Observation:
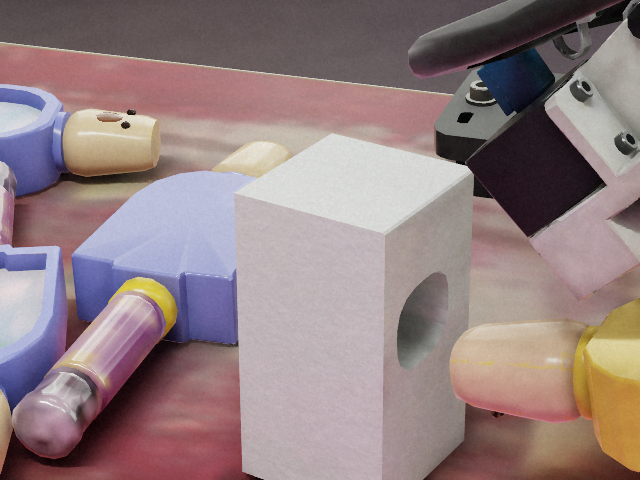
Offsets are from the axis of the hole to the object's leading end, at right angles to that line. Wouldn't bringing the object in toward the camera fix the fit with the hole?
No
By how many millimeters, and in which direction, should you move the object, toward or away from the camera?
7 mm away from the camera
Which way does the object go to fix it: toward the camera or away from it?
Away from the camera, 7 mm.
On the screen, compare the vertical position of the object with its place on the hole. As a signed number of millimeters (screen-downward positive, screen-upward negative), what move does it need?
-8 mm
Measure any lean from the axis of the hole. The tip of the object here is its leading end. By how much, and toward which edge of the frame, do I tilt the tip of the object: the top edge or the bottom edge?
12° toward the top edge
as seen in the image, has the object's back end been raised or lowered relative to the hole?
it's been raised.
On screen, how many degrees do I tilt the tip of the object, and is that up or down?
12°, up
